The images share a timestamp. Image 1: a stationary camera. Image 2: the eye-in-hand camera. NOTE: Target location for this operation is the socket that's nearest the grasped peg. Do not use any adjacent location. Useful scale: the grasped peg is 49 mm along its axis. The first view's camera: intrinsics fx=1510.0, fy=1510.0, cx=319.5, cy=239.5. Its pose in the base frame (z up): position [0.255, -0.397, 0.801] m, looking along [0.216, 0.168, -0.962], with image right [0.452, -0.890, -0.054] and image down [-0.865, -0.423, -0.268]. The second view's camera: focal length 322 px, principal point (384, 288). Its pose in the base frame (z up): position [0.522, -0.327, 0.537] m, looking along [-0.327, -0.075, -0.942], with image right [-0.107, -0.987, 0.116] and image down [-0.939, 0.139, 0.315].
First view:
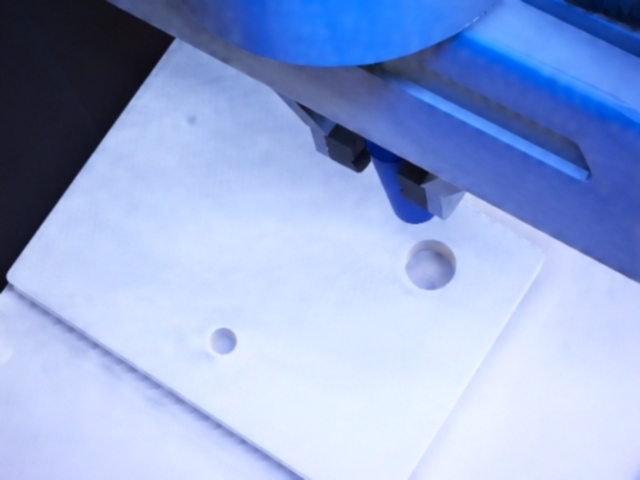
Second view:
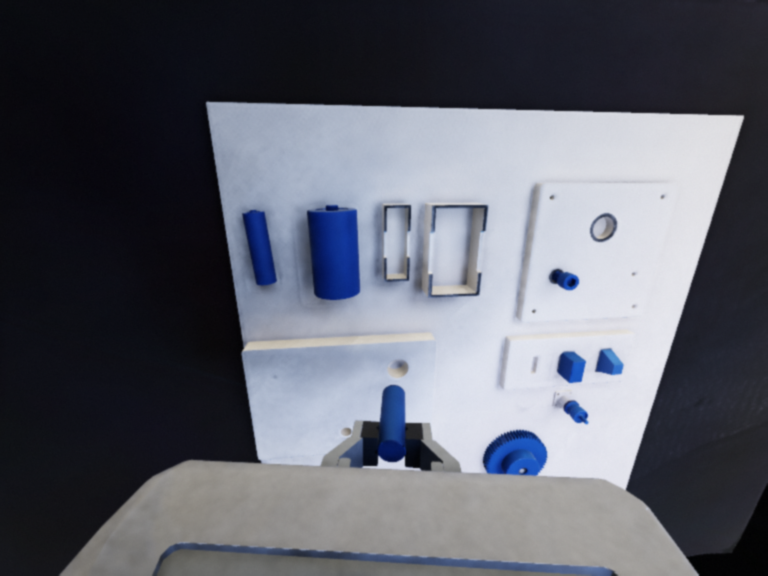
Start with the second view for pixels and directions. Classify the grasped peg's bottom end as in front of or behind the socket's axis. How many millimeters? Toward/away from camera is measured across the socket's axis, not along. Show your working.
The second view: leading end at (393, 394), socket at (398, 368)
The first view: leading end at (416, 200), socket at (429, 264)
Let g be the gap along the axis, d the offset away from the second view's camera, and s the offset to the right in the second view
s ≈ -7.7 mm
In the second view it looks 15.2 mm out along the axis: 0.56 g + 0.83 d + 0.02 s = 15.2
In the first view it looks 19.5 mm out along the axis: 0.25 g - 0.93 d - 0.26 s = 19.5
Solving: g = 39.5 mm, d = -8.2 mm
Final answer: 8.2 mm in front

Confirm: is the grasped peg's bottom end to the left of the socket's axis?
Yes

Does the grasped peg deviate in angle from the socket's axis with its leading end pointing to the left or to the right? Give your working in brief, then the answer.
Leading end at (393, 394)
30 mm back along its center line: (392, 426)
If it were straight, that would be at (401, 425)
The difference has a component of 8.4 px to the left
At about 1.68 px/mm, that's 8.4 / 1.68 = 5.0 mm
Its rear end leans asin(5.0 / 30) = 10° that way, so its leading end points to the right
Final answer: Right

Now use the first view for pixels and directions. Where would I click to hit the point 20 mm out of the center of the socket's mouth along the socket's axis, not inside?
(430, 249)

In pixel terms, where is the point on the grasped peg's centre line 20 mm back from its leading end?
(407, 176)

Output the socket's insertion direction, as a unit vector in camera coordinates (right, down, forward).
[0.05, 0.27, 0.96]

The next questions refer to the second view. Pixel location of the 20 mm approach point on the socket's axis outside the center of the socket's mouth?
(402, 383)

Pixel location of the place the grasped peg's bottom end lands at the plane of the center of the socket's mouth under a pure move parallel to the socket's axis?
(386, 363)

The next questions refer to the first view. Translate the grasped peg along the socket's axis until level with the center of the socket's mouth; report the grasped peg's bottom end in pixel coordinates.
(415, 235)
